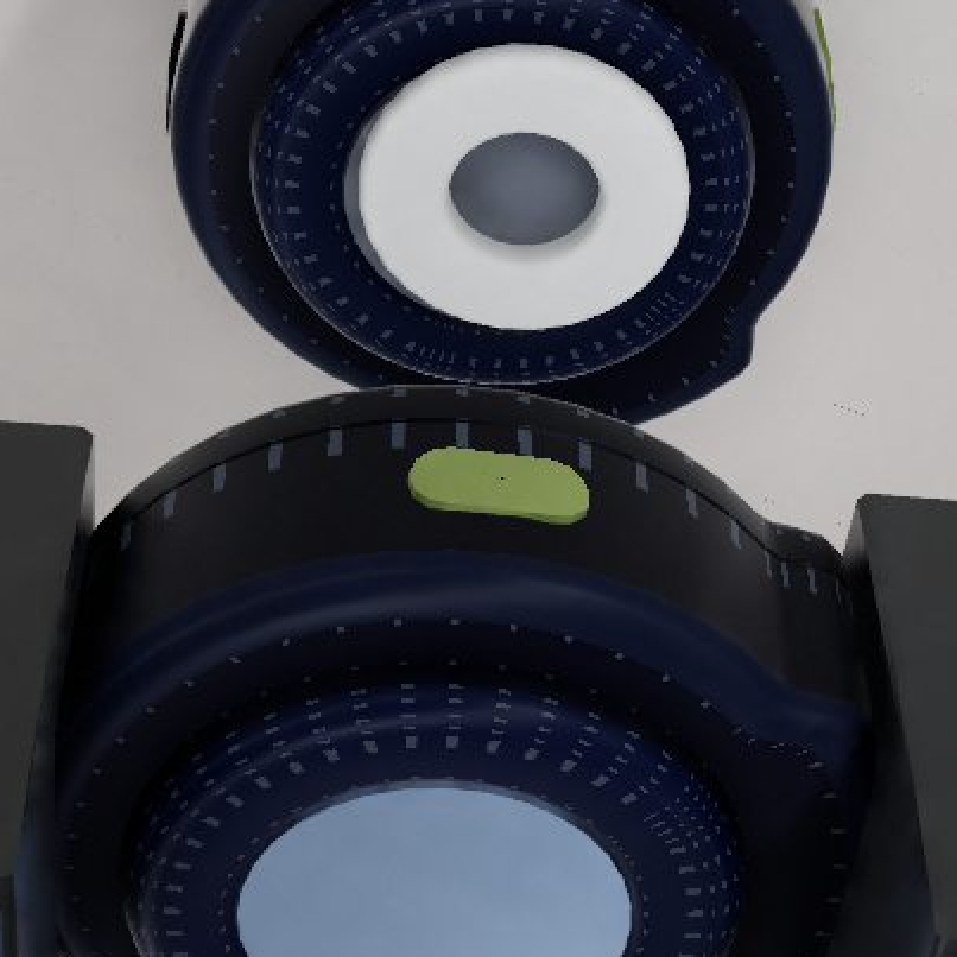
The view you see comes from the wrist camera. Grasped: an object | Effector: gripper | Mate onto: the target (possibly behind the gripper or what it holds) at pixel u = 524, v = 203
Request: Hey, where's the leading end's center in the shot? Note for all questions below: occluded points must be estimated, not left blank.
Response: (461, 679)

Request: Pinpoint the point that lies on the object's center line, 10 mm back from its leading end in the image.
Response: (461, 876)

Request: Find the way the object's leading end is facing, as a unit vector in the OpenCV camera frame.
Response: [-0.04, -0.70, 0.71]

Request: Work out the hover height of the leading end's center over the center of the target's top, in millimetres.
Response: 22.8 mm

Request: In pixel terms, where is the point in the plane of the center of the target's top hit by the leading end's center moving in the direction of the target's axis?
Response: (470, 316)

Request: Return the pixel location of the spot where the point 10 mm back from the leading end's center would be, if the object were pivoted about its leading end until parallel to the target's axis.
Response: (456, 878)

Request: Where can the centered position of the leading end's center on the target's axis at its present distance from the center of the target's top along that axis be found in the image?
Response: (524, 563)

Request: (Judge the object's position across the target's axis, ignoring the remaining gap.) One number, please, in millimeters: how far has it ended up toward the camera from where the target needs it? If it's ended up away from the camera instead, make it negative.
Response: -6.1 mm

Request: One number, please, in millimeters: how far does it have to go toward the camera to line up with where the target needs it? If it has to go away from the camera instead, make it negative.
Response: +6.1 mm

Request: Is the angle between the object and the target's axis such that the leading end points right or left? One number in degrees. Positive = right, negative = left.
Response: -0.9

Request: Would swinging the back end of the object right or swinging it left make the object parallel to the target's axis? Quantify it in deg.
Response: Left, 0.9 degrees
